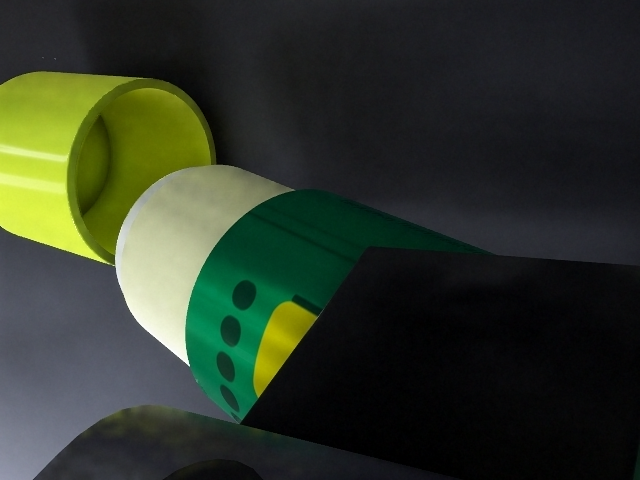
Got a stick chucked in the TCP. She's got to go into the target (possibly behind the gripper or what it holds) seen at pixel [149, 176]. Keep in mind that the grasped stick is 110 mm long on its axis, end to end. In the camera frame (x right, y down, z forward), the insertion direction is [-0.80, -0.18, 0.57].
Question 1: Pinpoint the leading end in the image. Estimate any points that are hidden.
(192, 246)
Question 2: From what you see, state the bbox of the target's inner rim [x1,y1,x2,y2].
[75, 88, 210, 260]
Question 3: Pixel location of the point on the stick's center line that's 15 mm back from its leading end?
(247, 279)
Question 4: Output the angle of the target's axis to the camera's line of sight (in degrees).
41 degrees
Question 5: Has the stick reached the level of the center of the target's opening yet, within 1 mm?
no
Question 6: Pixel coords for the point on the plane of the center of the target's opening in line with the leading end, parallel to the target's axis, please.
(133, 231)
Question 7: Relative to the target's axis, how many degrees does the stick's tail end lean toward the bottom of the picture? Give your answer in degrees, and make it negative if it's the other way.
+8
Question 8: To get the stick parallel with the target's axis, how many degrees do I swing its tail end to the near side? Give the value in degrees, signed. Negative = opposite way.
-12
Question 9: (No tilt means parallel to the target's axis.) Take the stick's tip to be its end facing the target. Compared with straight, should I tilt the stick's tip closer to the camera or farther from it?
Closer to the camera.
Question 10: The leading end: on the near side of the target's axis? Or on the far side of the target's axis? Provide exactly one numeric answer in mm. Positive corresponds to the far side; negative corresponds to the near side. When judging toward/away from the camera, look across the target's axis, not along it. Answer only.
-0.8
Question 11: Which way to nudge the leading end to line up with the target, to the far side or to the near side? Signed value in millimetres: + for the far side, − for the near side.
+0.8
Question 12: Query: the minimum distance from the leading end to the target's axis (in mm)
9.2 mm
